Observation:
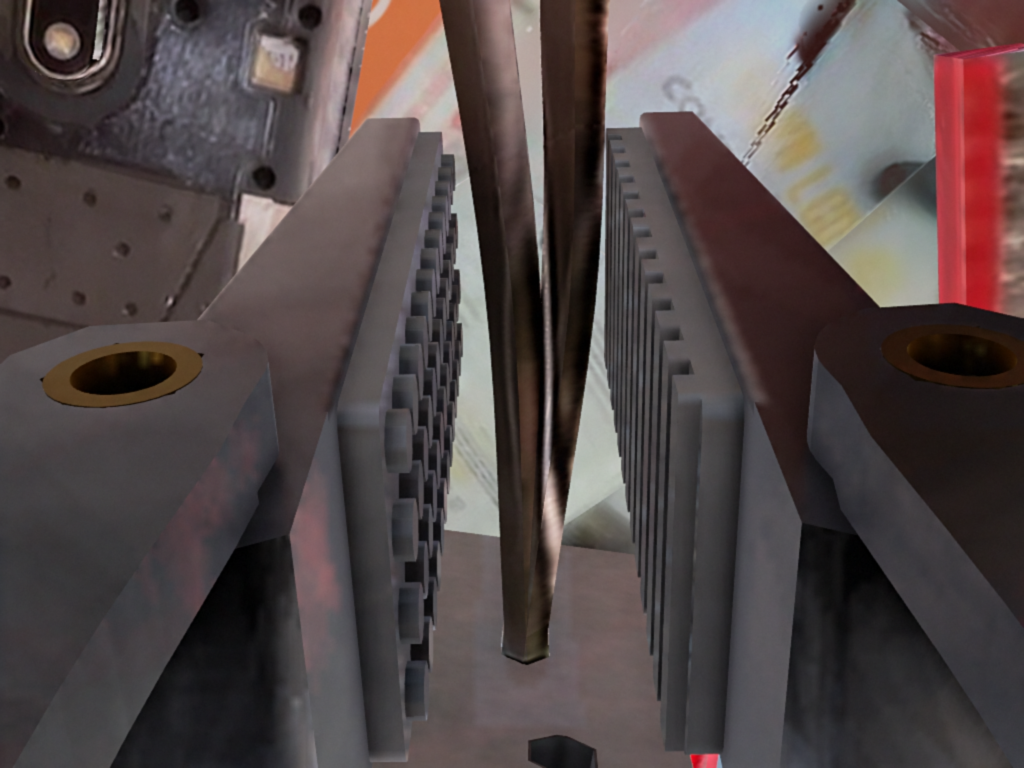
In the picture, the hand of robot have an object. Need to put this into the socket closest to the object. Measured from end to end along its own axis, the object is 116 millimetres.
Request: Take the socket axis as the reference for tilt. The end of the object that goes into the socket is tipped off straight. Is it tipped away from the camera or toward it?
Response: away

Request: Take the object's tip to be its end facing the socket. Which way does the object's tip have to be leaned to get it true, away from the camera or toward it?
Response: Toward

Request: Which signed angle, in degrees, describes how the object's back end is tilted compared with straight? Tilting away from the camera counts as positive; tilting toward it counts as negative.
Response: -10°

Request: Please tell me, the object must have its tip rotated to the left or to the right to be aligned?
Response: To the left.

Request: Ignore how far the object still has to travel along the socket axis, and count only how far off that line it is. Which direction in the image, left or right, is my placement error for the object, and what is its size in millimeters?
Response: Left, 5.8 mm

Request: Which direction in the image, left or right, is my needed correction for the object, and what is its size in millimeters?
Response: Right, 5.8 mm
